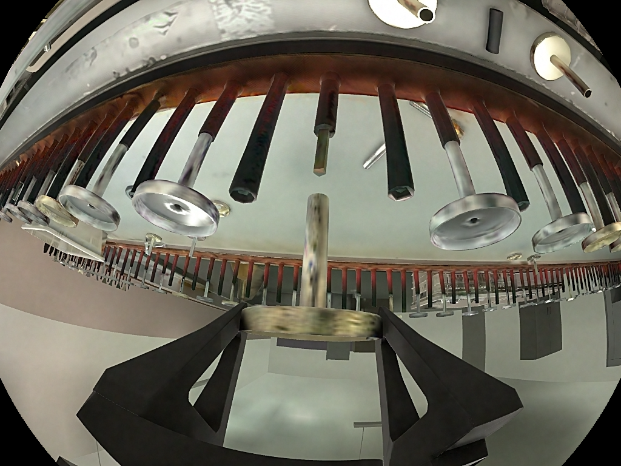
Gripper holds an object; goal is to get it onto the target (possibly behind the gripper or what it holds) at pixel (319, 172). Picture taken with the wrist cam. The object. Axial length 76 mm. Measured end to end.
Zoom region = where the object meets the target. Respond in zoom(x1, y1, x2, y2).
zoom(260, 150, 370, 260)
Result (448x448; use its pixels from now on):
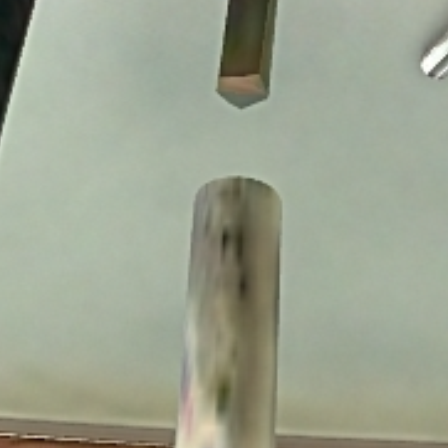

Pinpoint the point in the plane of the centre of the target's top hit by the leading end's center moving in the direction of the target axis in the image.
(246, 86)

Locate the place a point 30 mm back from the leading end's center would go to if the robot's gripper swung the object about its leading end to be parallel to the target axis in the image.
(222, 401)

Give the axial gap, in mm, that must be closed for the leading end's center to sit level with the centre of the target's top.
22 mm

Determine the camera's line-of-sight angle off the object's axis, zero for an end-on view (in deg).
54 degrees

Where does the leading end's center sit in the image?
(237, 203)

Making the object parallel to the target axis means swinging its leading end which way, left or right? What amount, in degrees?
Right, 1 degree

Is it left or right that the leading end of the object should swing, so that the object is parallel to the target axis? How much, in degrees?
Right, 1 degree

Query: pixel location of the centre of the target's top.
(242, 93)

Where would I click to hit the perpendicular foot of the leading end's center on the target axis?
(233, 209)

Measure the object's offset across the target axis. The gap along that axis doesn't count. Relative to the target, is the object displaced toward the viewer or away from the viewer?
Toward the viewer

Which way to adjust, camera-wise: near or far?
Far.

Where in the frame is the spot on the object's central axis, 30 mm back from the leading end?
(227, 396)

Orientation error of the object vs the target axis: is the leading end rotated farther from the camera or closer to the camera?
Farther

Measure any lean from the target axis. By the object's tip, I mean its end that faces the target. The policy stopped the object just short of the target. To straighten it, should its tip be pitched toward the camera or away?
Its tip should be pitched toward the camera.

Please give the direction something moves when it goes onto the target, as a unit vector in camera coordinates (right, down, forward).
[0.08, -0.91, 0.41]

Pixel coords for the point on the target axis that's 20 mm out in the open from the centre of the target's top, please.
(234, 200)

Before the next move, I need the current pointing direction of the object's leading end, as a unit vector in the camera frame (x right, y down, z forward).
[0.06, -0.88, 0.47]
